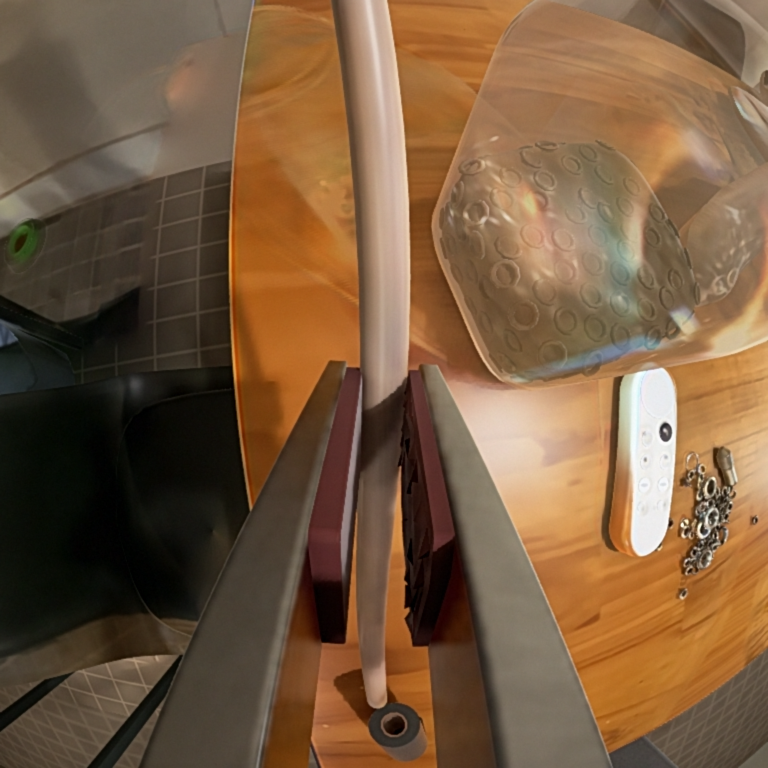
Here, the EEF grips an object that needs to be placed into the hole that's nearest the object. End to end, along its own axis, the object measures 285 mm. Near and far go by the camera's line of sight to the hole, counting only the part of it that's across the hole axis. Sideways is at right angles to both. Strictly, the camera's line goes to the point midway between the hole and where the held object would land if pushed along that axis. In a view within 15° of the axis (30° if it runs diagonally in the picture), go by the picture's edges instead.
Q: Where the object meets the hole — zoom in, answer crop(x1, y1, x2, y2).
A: crop(320, 660, 420, 760)
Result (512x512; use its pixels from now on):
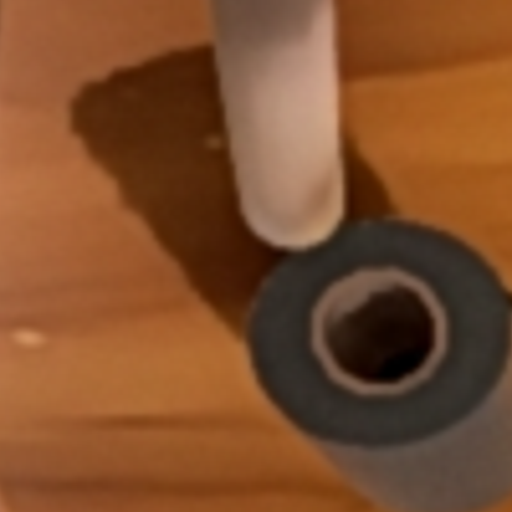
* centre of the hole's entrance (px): (379, 330)
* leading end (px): (292, 204)
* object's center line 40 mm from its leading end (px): (277, 44)
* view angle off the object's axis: 18.0°
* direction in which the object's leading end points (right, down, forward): [0.01, 0.90, 0.43]
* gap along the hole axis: 30.9 mm
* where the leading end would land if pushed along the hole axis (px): (345, 288)

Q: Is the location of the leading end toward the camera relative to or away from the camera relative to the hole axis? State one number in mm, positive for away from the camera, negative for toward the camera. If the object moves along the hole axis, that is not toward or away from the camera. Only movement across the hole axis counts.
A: 6.0

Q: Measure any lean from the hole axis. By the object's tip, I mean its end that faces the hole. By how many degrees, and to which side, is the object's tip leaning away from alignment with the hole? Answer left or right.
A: 7.1 degrees, left
